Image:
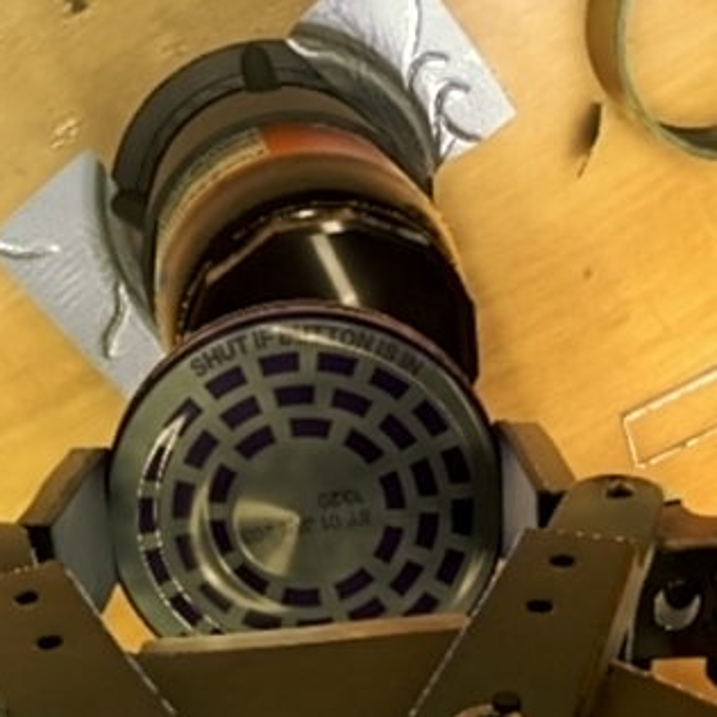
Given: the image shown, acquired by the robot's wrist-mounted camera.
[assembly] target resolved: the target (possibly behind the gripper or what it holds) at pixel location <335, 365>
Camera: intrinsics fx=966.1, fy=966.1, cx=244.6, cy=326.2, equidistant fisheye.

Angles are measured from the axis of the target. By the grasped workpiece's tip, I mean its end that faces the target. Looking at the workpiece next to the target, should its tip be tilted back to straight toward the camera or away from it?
Its tip should be tilted back toward the camera.
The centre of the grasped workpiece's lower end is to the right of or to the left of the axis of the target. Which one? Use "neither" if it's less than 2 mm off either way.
left
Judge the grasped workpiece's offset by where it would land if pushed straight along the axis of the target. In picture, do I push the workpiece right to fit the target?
Yes
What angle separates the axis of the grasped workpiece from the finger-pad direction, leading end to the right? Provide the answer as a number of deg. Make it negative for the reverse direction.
0
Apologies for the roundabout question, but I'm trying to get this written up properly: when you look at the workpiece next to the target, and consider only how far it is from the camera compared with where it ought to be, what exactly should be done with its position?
Move it closer to the camera
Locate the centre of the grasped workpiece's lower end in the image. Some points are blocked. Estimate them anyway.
[305, 501]
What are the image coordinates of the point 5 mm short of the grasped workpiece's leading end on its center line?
[305, 510]
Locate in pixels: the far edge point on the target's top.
[369, 489]
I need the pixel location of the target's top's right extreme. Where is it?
[479, 322]
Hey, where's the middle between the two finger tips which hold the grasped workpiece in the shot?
[304, 482]
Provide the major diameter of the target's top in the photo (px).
302 px
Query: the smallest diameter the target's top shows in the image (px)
269 px
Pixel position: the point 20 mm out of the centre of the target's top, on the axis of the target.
[352, 411]
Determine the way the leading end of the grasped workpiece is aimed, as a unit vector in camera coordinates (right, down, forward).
[0.05, -0.12, 0.99]
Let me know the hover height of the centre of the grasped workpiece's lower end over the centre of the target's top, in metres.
0.0362 m
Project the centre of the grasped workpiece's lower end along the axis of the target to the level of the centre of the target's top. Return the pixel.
[283, 404]
